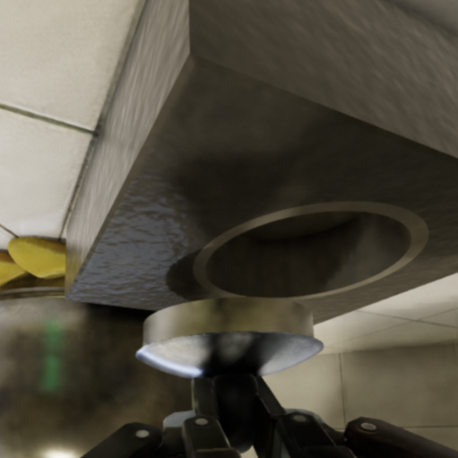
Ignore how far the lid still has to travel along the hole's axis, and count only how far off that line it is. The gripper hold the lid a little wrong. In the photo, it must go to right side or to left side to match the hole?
Right side

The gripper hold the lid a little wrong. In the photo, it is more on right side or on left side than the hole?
Left side

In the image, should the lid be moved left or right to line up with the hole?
Right
